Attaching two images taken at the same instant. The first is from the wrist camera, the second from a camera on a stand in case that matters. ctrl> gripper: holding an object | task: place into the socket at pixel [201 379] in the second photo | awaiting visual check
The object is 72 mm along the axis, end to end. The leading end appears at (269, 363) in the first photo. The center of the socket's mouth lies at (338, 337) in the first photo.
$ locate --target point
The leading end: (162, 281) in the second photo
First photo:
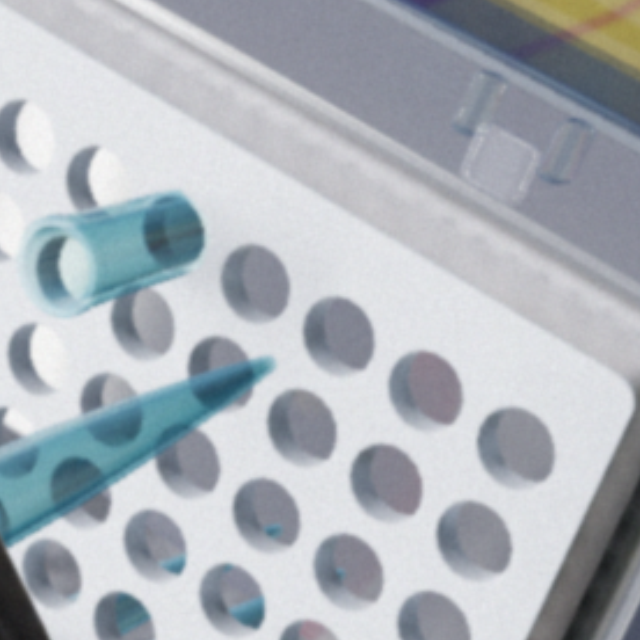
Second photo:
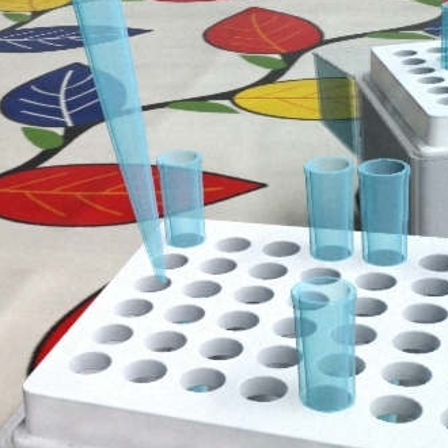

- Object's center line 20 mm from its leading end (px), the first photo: (162, 416)
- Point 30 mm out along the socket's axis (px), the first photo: (157, 403)
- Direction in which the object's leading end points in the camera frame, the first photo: [0.48, -0.21, 0.85]
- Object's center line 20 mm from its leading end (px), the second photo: (135, 168)
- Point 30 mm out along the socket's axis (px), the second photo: (189, 217)
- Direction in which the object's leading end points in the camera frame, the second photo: [0.25, 0.91, 0.34]
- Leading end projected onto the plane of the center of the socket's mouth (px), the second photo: (171, 388)
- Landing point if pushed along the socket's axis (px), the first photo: (385, 321)
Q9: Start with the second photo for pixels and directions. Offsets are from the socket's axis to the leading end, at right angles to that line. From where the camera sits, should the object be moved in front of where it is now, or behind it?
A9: behind
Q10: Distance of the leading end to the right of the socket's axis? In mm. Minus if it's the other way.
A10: -5.2
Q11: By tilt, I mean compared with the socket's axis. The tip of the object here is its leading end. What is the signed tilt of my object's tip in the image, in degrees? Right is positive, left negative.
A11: 7°
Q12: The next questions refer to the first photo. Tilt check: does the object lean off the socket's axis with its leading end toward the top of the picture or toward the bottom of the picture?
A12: Up
